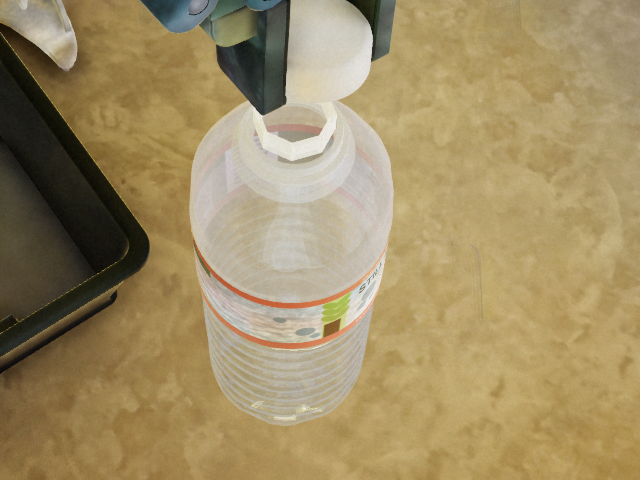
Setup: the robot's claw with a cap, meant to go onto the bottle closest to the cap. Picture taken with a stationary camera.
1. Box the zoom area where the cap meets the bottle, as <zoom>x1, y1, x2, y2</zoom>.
<zoom>200, 0, 450, 250</zoom>
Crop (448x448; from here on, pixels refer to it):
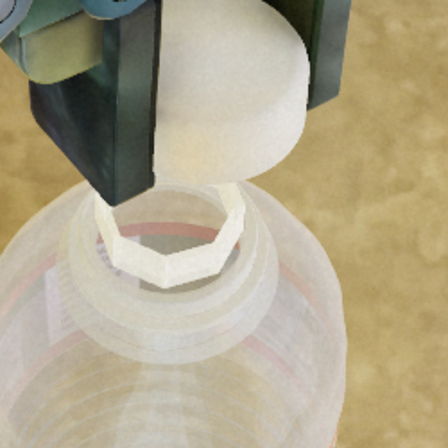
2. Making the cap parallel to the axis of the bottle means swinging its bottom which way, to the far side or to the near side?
Far side
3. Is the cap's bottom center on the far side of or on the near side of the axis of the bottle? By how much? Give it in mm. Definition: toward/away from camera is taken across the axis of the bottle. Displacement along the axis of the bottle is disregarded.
Near side, 4.4 mm
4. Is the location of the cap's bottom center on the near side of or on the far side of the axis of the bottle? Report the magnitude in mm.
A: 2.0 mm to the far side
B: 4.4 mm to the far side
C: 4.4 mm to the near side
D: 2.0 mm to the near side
C
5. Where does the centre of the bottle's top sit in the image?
(170, 199)
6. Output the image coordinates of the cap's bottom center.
(205, 108)
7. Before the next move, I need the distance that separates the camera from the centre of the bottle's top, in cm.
34.3 cm
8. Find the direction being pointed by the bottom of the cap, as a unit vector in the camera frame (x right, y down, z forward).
[-0.05, 0.56, 0.83]
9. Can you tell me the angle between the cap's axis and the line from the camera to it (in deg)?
42 degrees
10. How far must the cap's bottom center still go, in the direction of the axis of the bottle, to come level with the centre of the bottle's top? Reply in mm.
31.1 mm
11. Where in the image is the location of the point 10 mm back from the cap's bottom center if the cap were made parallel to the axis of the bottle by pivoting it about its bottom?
(207, 66)
